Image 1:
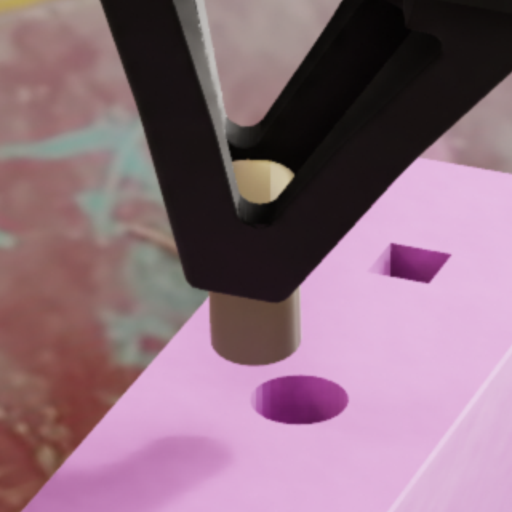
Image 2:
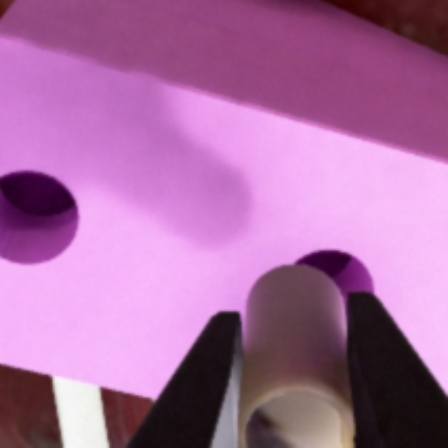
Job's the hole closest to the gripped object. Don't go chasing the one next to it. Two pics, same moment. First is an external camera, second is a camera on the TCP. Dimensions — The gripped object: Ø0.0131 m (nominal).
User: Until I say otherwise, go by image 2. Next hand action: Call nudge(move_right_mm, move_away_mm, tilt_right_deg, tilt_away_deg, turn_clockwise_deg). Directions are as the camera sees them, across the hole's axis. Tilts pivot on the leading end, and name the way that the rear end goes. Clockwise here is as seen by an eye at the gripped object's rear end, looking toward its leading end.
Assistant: nudge(4.8, 7.1, 6, 2, 0)
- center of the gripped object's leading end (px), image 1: (256, 339)
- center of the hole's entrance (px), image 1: (299, 399)
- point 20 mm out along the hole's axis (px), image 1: (298, 280)
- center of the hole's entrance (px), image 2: (326, 294)
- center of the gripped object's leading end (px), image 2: (294, 308)
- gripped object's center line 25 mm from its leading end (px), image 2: (295, 427)
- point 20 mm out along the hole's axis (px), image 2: (349, 372)
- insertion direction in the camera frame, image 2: [-0.09, -0.24, 0.97]
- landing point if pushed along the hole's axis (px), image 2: (284, 260)
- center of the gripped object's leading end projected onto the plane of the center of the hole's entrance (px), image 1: (256, 420)

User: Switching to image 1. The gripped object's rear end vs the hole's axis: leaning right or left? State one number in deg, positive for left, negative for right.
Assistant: +1

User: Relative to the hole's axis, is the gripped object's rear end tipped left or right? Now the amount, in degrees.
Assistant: left, 1°

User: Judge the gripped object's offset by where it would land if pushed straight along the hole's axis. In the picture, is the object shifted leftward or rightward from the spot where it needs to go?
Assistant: It's shifted leftward.

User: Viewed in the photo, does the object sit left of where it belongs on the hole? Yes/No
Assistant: Yes
